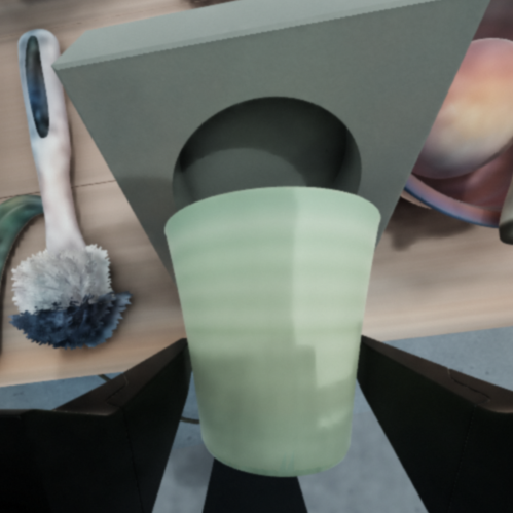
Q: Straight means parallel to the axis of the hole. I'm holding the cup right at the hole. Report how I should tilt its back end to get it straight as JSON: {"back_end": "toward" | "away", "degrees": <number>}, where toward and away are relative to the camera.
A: {"back_end": "toward", "degrees": 27}
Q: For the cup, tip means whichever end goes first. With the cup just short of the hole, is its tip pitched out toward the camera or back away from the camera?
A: Out toward the camera
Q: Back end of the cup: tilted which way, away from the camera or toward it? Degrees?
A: Away from the camera, 27°
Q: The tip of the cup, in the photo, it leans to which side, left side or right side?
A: right
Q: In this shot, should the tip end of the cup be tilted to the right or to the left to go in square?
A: It should be tilted to the left.
